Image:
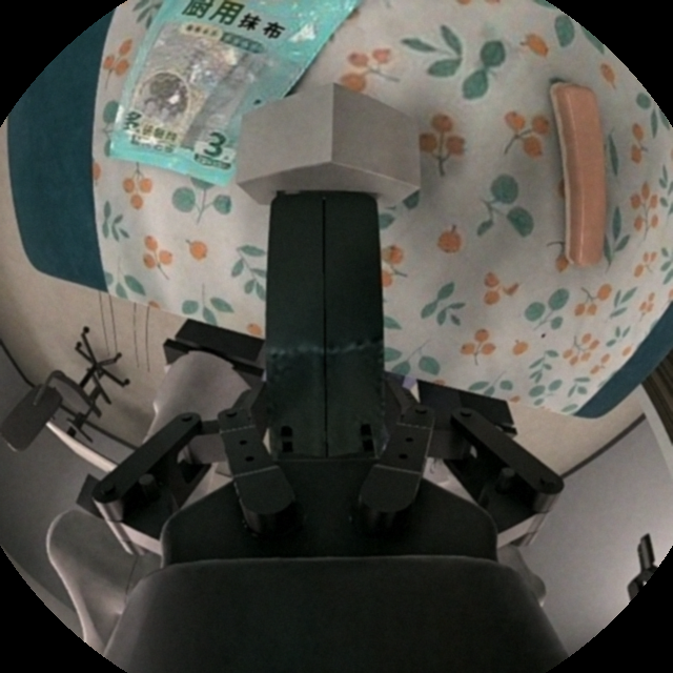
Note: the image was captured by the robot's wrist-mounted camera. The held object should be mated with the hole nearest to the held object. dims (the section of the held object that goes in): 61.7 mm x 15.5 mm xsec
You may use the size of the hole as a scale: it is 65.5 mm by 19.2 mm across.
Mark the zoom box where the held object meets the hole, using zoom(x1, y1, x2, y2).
zoom(180, 100, 550, 470)
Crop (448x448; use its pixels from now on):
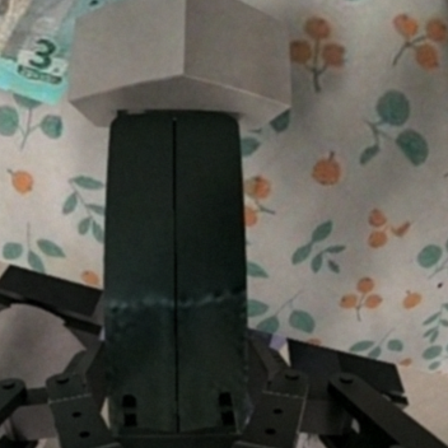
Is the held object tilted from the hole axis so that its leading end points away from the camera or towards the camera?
Away
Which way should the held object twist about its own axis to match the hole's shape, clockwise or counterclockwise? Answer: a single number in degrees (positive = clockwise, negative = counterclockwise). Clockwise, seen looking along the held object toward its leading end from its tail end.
0.7
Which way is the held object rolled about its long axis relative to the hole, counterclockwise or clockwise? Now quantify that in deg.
Counterclockwise, 0.7 deg
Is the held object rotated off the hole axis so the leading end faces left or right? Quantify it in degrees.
Left, 1.0 deg
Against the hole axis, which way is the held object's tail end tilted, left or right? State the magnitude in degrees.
Right, 1.0 deg
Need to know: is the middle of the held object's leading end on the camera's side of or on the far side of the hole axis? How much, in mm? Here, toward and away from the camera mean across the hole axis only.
Can't tell exactly from this view: somewhere between 7 mm to the camera's side and 4 mm to the far side. I'd look again from closer, or from another side.
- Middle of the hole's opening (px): (178, 114)
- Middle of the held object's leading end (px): (174, 120)
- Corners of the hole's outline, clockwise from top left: (110, 110), (247, 113), (238, 121), (116, 119)
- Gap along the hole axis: 4 mm
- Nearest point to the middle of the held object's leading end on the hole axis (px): (178, 120)
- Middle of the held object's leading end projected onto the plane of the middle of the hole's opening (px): (174, 113)
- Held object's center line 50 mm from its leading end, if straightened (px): (172, 218)
